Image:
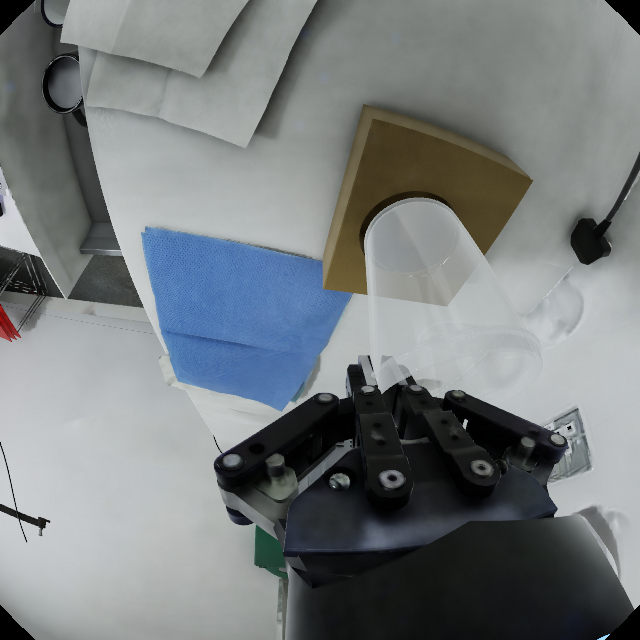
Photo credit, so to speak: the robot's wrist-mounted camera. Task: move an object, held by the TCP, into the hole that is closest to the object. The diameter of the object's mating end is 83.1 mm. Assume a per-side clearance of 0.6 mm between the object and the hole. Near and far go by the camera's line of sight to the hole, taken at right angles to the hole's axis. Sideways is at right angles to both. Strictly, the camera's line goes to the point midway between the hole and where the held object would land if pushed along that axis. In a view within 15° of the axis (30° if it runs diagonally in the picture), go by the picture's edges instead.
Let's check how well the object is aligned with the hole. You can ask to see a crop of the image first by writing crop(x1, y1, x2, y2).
crop(260, 60, 580, 380)
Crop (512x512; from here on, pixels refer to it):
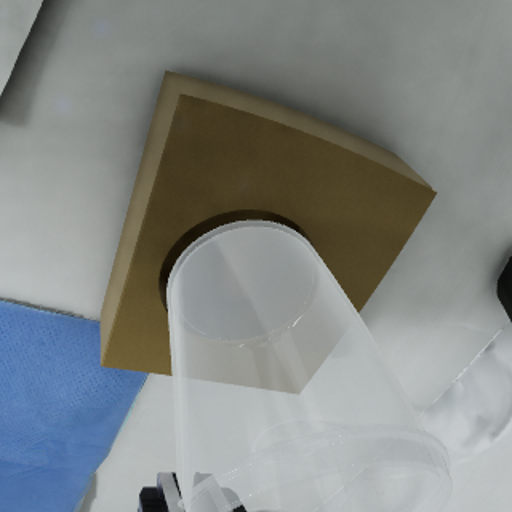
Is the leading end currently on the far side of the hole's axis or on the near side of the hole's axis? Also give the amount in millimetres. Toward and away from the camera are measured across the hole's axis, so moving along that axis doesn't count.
1 mm to the near side
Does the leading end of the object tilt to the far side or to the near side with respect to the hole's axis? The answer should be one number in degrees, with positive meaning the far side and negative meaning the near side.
0
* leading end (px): (245, 287)
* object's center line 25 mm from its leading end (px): (257, 321)
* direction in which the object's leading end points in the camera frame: [0.00, -0.80, 0.60]
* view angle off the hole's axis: 40°
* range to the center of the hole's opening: 24.5 cm
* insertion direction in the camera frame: [0.00, -0.81, 0.59]
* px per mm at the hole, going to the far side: 1.5
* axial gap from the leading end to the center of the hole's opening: 7 mm
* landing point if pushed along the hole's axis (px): (242, 279)
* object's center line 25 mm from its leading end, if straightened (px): (257, 321)
